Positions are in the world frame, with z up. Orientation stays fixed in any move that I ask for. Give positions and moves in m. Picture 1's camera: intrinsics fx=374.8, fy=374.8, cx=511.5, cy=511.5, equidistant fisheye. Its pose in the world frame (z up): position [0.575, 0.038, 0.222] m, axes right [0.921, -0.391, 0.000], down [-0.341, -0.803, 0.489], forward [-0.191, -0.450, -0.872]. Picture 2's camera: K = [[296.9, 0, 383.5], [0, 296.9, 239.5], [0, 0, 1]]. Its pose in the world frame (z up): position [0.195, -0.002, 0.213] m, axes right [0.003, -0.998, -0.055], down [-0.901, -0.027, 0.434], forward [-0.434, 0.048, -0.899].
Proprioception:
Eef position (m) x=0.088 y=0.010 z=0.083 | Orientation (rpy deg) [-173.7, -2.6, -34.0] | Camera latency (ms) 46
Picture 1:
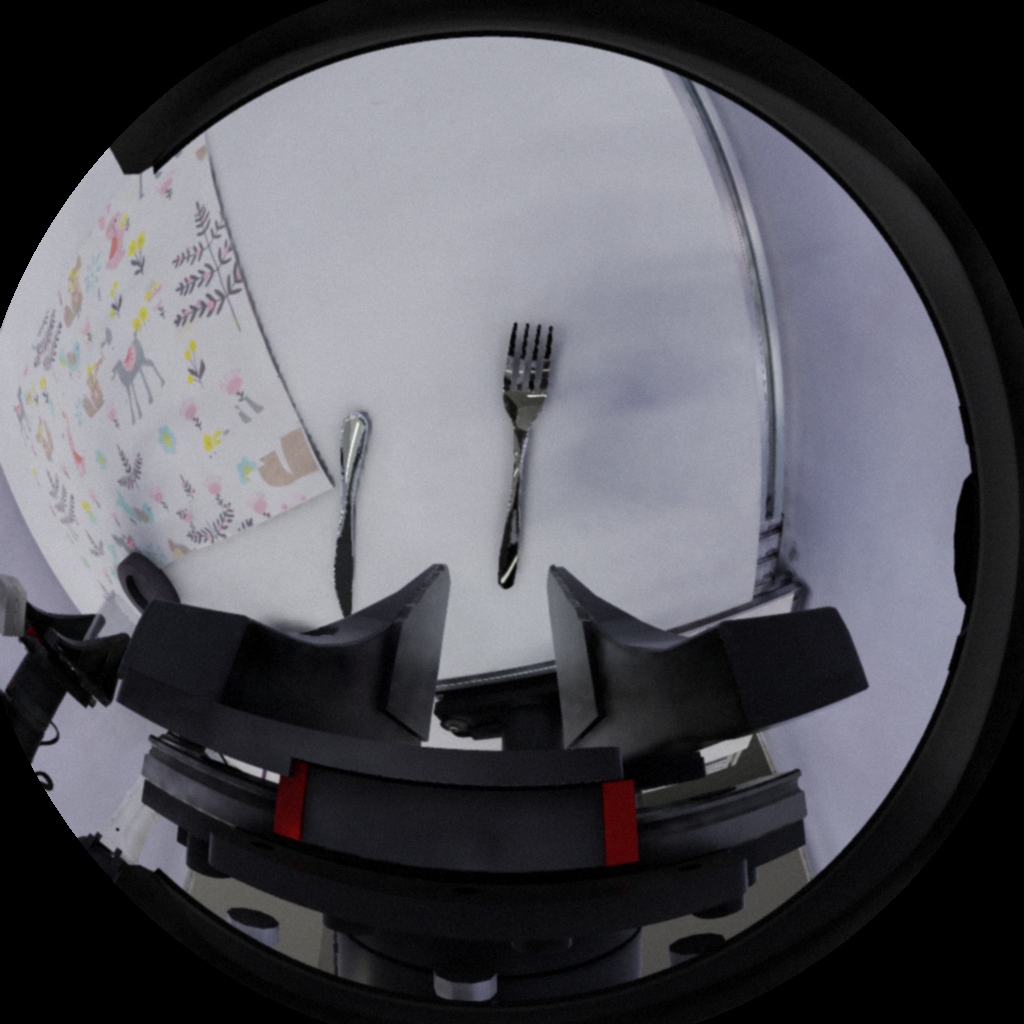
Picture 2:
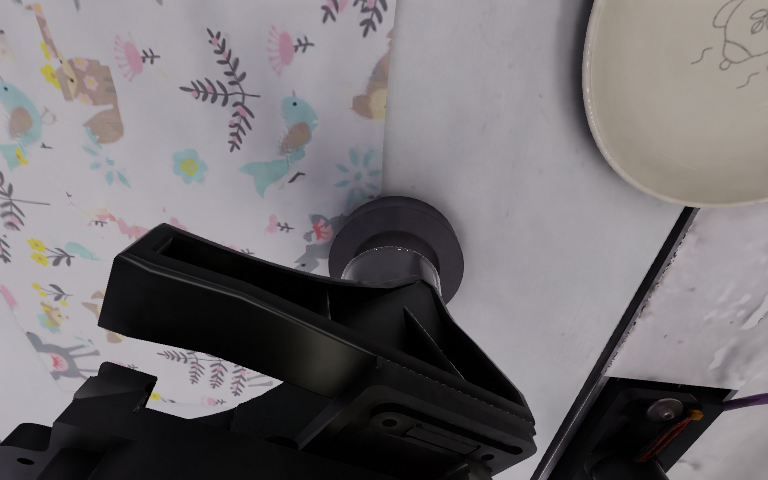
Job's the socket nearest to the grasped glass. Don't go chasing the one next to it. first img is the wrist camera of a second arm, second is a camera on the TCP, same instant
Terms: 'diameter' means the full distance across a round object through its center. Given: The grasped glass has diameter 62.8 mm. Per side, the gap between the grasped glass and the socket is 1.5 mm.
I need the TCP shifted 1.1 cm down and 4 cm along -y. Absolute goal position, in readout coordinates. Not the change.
x=0.088 y=-0.030 z=0.072
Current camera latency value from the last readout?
46 ms
